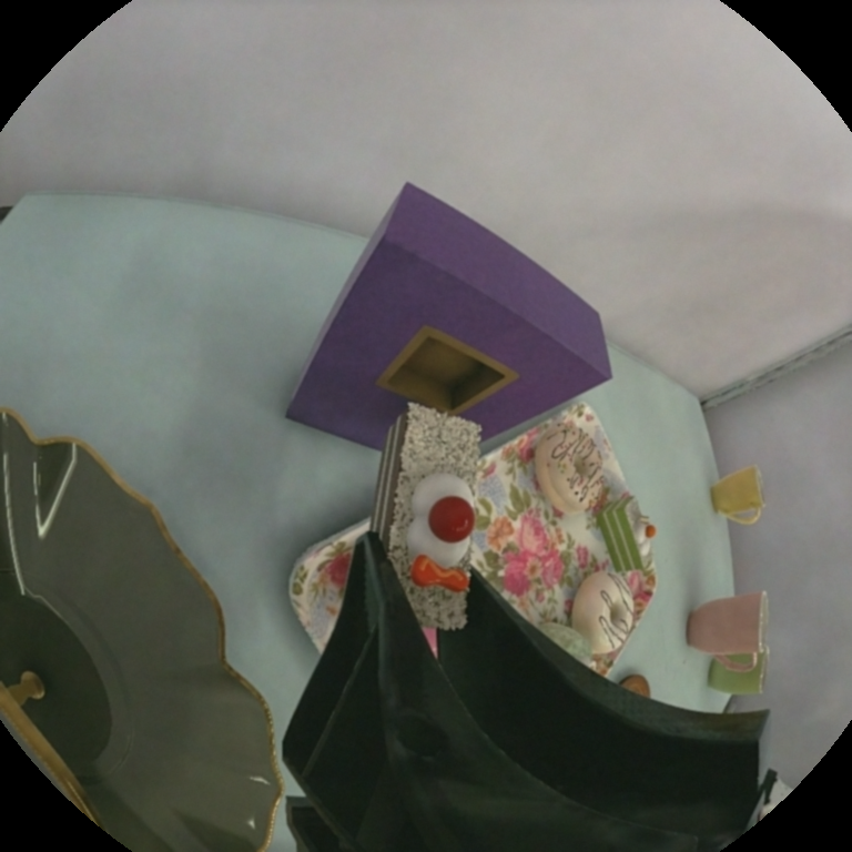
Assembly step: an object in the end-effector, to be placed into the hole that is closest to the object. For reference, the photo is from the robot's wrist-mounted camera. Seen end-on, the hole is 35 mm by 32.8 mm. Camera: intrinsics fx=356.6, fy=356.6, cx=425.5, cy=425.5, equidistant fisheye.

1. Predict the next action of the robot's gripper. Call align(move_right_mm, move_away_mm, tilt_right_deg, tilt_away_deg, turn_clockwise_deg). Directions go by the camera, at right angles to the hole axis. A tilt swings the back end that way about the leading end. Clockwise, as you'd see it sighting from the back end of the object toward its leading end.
align(2.3, -13.9, -2, 1, 7)

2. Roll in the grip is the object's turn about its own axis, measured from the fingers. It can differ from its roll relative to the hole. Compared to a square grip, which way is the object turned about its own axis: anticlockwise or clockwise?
Anticlockwise

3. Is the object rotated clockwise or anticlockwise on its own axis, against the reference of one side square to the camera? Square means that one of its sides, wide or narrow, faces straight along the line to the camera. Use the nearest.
Clockwise

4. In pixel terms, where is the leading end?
[429, 427]

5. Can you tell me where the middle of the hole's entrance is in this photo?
[442, 378]

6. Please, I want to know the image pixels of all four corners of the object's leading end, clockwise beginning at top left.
[409, 399], [482, 422], [445, 450], [382, 432]

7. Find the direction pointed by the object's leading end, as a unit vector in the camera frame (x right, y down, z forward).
[0.10, -0.88, 0.46]

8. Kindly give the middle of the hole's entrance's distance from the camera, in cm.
13.2 cm

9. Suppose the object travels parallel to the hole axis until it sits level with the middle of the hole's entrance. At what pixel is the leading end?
[434, 397]

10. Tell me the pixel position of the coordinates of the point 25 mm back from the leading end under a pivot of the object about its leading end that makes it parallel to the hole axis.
[420, 490]

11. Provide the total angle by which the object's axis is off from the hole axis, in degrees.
2
